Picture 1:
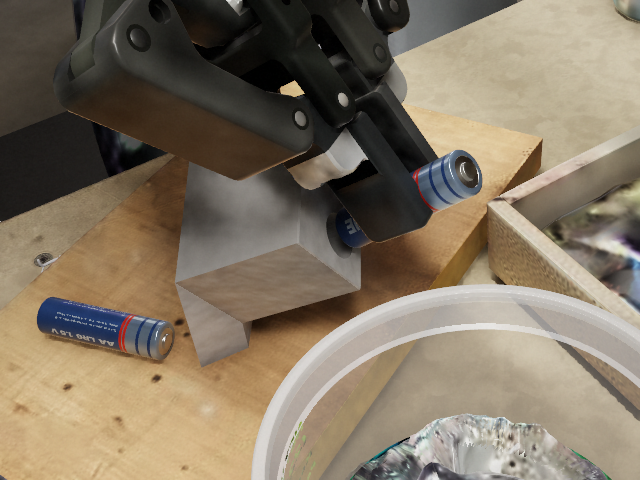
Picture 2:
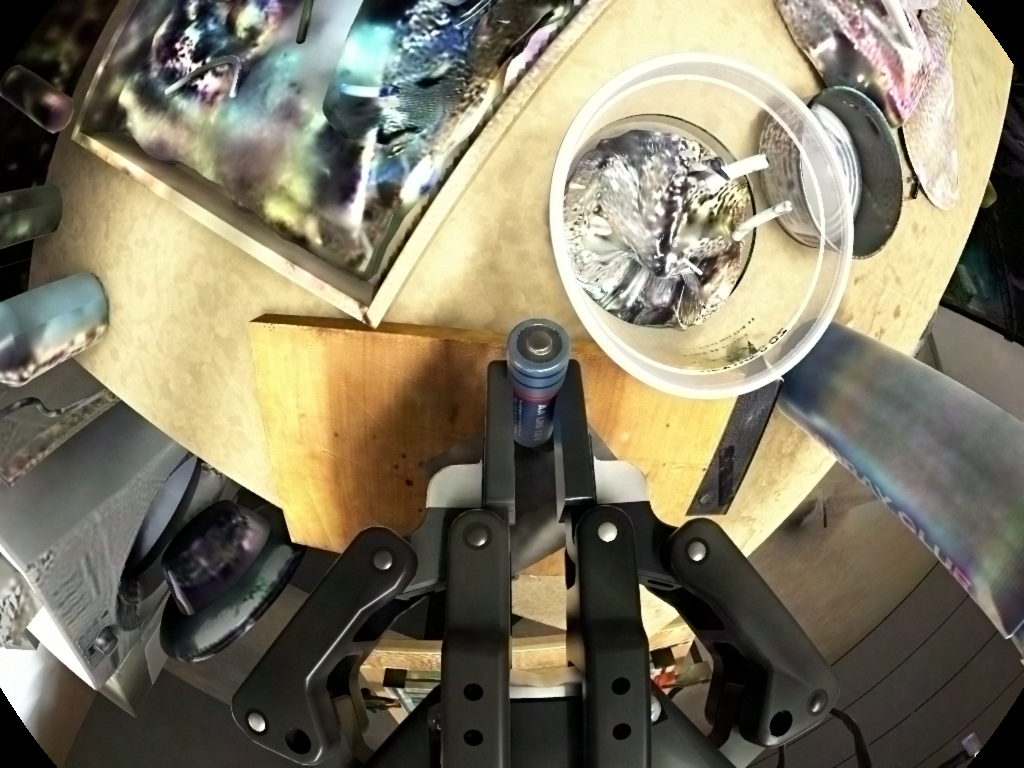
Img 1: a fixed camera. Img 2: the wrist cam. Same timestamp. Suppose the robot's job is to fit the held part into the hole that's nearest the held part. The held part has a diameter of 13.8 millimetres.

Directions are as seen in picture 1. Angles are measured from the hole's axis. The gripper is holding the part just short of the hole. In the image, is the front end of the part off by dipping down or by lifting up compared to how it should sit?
down
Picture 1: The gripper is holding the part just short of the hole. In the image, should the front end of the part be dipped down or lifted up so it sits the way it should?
up
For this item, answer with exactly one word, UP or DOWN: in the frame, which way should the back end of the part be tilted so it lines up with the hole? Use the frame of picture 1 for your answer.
DOWN
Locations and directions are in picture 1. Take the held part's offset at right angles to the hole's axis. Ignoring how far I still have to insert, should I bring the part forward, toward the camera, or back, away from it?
I should bring it forward.
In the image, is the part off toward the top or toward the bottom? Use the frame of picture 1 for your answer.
Top
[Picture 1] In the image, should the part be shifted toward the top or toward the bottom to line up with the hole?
Toward the bottom
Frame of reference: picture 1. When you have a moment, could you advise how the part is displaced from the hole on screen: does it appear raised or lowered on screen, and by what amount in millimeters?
Raised, 1.3 mm
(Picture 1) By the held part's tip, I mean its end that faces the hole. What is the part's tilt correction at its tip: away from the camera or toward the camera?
The tip needs 16.0° toward the camera.
